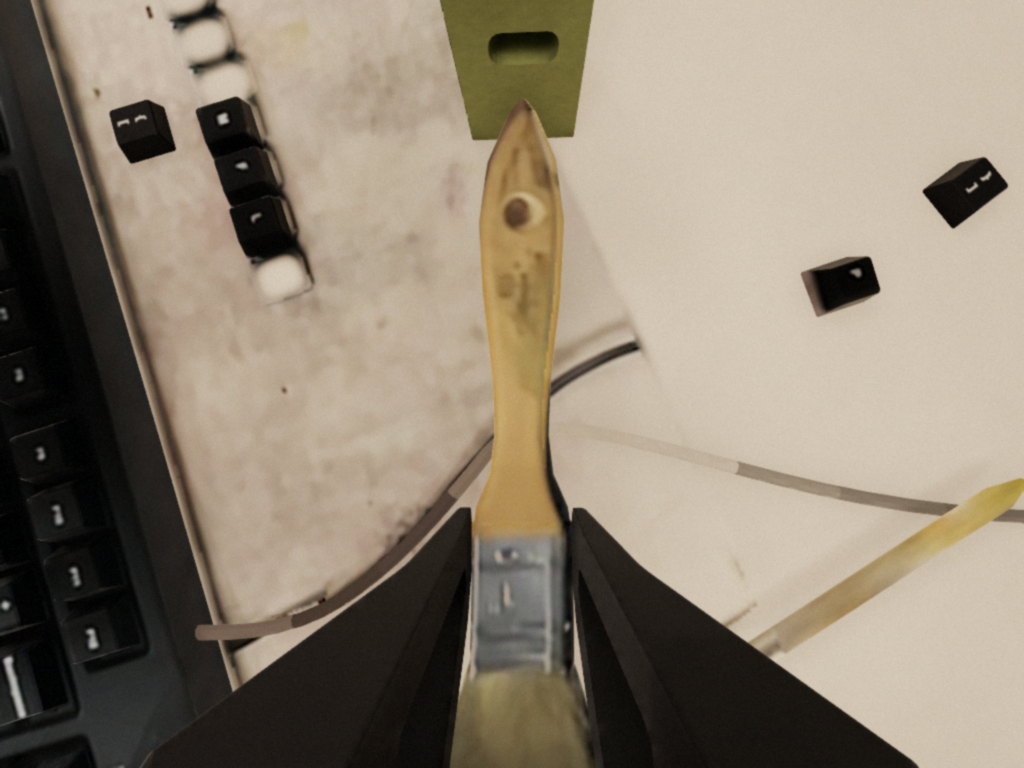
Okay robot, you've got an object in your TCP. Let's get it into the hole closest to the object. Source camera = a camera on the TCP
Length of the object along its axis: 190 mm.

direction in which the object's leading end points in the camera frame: [0.00, -1.00, 0.09]
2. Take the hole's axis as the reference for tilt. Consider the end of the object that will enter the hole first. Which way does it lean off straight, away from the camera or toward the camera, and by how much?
Away from the camera, 3°
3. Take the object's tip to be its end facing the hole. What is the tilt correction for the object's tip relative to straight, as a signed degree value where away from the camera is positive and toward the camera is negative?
-3°
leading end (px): (522, 103)
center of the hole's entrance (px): (523, 49)
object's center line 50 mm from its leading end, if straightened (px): (523, 283)
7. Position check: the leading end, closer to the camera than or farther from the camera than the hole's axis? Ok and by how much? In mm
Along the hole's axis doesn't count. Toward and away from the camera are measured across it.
farther, 5.6 mm
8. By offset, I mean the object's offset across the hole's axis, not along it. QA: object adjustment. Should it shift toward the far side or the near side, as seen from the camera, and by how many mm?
Near side, 5.6 mm
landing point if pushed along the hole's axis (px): (522, 64)
